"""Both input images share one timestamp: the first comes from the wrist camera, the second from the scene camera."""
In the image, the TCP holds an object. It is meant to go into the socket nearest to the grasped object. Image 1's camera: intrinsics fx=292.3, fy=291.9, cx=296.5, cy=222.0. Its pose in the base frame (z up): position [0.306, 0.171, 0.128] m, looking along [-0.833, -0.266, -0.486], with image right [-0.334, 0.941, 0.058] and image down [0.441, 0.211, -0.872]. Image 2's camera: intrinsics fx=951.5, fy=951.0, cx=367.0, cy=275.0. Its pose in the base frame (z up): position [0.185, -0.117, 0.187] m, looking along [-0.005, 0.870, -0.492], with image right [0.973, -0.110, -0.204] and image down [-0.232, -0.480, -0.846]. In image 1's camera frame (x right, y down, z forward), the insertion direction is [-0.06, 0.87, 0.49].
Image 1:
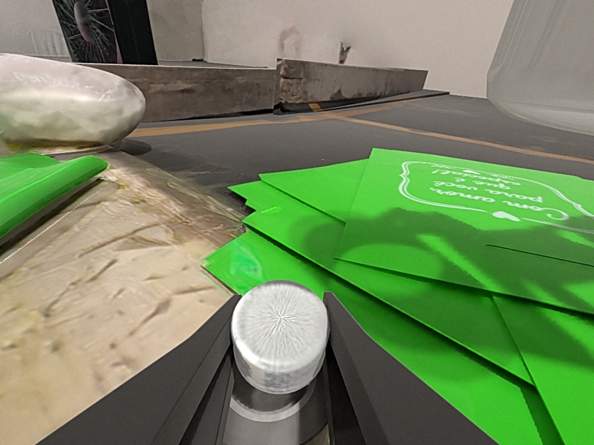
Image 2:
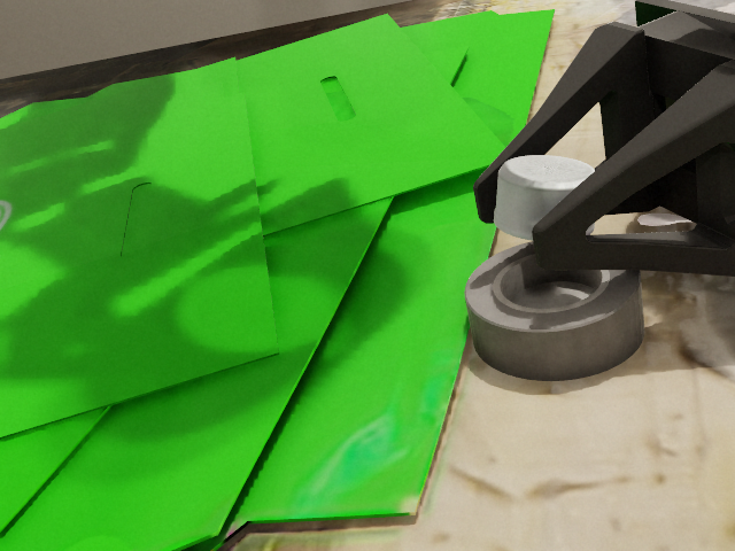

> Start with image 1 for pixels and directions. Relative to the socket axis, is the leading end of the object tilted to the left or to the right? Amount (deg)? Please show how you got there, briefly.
Leading end at (280, 344)
10 mm back along its center line: (280, 330)
If it were straight, that would be at (281, 323)
The difference has a component of 0.4 px to the left
At about 3.04 px/mm, that's 0.4 / 3.04 = 0.1 mm
Its tail end leans asin(0.1 / 10) = 1° that way, so its leading end points to the right
Answer: 1 deg right

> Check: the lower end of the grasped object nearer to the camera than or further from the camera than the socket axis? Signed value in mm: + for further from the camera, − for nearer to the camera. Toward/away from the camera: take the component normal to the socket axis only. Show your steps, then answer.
Image 1: leading end at (280, 344), socket at (268, 369)
Image 2: leading end at (543, 223), socket at (550, 280)
Let g be the gap along the axis, d the offset away from image 1's camera, and s the offset to the right in image 1
s ≈ 3.9 mm
In image 1 it looks 8.0 mm out along the axis: 0.56 g + 0.83 d - 0.02 s = 8.0
In image 2 it looks 18.2 mm out along the axis: 0.85 g - 0.29 d + 0.44 s = 18.2
Solving: g = 18.5 mm, d = -2.7 mm
Answer: -2.7

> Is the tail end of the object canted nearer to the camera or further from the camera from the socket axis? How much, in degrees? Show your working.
If it were straight, the object would be seen about 38° from end-on
It's seen about 25° from end-on
Its tail end leans 38 - 25 = 13° nearer to the camera, so its leading end points further from the camera
Answer: 13 deg nearer

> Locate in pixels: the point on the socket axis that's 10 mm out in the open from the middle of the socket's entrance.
(269, 353)

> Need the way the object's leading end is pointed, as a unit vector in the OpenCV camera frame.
[-0.05, 0.73, 0.68]

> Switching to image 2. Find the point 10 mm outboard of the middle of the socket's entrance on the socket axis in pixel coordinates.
(547, 253)

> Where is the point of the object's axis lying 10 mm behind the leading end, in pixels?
(546, 193)

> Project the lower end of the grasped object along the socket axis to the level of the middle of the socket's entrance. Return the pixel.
(550, 272)

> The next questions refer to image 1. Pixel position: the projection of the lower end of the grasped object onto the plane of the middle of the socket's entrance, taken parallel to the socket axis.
(278, 376)
